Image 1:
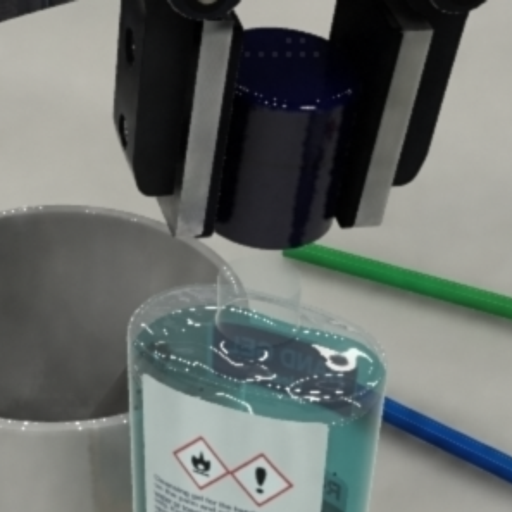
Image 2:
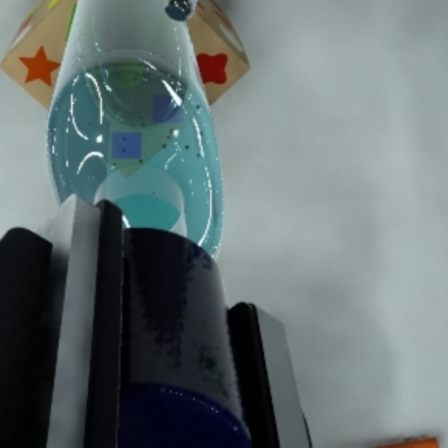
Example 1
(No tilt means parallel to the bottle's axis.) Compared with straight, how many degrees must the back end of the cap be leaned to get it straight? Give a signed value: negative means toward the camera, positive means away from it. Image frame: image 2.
-6°
